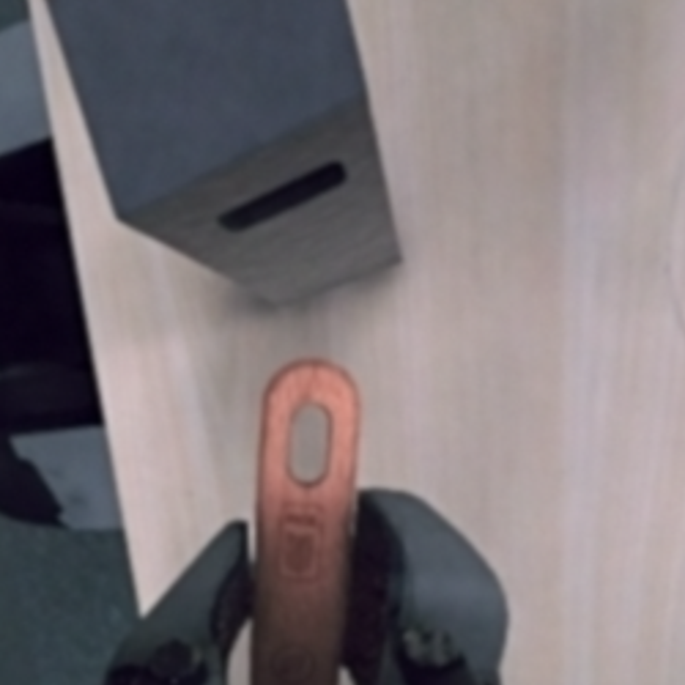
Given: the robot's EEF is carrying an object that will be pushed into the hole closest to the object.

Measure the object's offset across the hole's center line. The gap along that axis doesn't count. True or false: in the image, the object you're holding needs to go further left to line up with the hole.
False
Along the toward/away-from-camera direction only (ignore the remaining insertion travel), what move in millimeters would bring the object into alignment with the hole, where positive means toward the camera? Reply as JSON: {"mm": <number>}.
{"mm": 15.0}
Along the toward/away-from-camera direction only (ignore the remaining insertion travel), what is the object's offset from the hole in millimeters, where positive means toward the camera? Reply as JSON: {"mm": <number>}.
{"mm": -15.0}
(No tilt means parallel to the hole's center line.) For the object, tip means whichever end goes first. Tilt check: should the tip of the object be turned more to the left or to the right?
left
